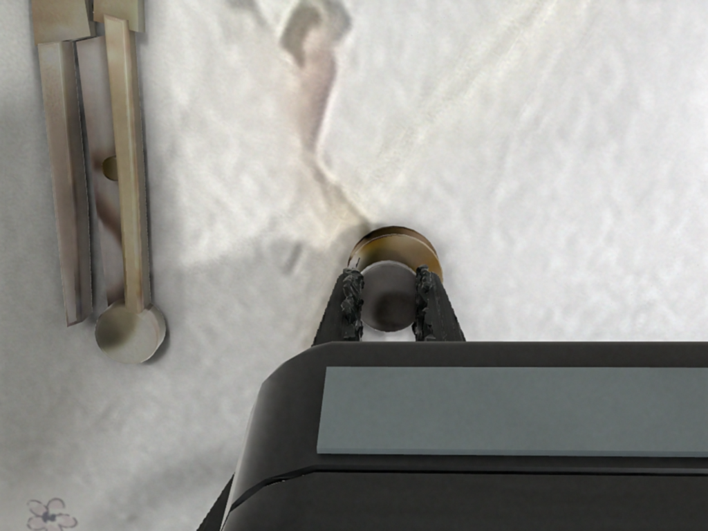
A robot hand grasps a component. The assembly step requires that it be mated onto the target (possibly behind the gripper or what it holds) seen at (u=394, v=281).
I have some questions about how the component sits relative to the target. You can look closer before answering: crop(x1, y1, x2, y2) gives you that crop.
crop(320, 190, 540, 410)
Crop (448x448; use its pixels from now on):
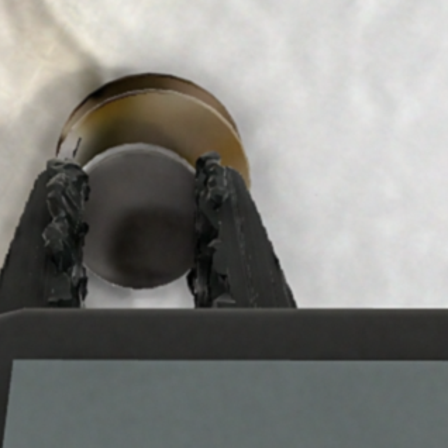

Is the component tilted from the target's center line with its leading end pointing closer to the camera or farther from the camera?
farther

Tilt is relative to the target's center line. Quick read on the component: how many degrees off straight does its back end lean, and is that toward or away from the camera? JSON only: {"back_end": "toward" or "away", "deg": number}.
{"back_end": "toward", "deg": 5}

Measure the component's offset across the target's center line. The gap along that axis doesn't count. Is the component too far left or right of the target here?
left

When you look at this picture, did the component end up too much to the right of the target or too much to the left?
left

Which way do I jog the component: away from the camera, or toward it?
toward

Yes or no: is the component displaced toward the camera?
No

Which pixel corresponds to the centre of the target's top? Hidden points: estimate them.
(151, 186)

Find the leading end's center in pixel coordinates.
(138, 211)

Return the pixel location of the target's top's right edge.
(251, 178)

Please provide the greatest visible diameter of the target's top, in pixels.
198

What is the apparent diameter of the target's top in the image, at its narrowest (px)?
185

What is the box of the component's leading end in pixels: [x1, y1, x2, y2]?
[67, 142, 209, 278]

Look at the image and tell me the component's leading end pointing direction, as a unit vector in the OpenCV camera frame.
[0.04, -0.24, 0.97]

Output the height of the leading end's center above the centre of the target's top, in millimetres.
1.3

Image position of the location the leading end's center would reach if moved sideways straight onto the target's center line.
(152, 190)

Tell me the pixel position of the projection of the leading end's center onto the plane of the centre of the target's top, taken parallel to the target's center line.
(137, 207)
